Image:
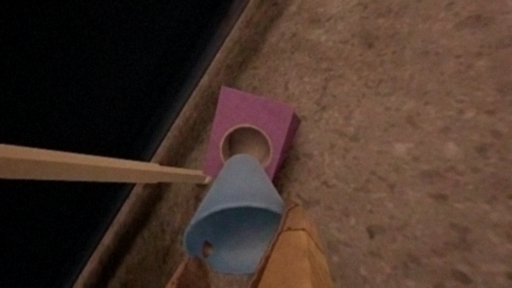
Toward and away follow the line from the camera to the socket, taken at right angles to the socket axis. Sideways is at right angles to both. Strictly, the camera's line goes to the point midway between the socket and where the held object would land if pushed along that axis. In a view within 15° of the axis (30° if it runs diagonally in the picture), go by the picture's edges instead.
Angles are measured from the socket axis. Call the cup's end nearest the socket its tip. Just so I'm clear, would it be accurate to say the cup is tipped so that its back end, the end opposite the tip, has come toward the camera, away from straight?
No
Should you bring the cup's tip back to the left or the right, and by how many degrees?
The right, 14°
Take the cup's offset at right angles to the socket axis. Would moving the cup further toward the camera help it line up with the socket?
Yes
